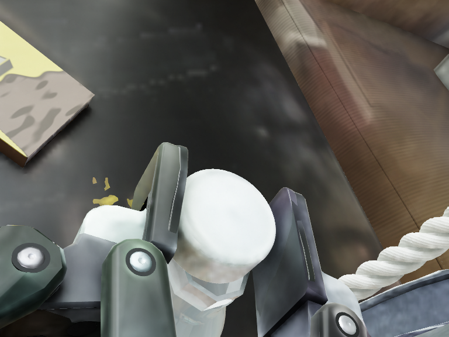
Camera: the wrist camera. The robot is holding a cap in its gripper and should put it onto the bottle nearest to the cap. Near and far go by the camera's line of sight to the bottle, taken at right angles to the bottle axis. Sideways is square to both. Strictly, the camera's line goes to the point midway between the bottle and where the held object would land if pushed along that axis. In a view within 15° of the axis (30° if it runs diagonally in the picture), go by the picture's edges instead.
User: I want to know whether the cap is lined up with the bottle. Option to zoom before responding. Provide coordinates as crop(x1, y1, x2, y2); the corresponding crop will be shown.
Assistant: crop(120, 157, 300, 337)
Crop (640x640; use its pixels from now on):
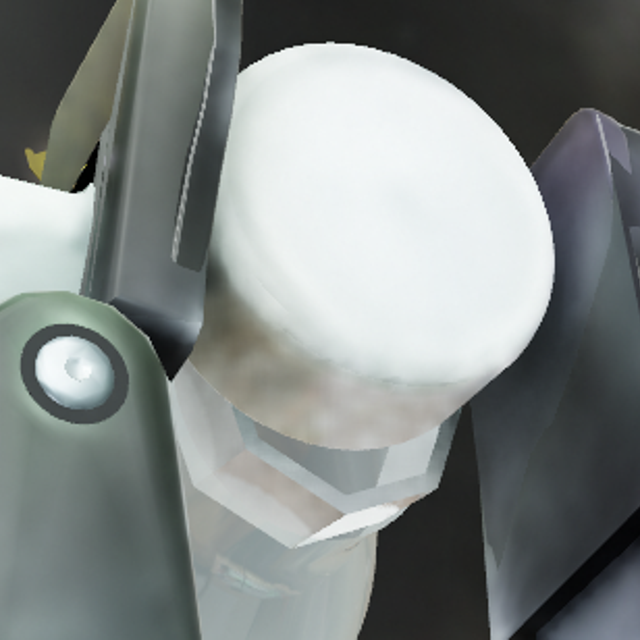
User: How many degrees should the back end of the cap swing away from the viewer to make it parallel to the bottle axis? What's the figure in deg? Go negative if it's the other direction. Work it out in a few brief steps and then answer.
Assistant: Leading end at (322, 273)
10 mm back along its center line: (377, 210)
If it were straight, that would be at (393, 216)
The difference has a component of 8.3 px toward the viewer
At about 9.42 px/mm, that's 8.3 / 9.42 = 0.9 mm
Its back end leans asin(0.9 / 10) = 5° that way, so its leading end points away from the viewer
Final answer: 5
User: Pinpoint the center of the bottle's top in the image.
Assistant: (342, 364)
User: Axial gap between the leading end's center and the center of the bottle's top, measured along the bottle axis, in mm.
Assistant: 3.8 mm
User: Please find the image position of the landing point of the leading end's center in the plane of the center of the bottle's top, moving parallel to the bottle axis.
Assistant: (297, 293)
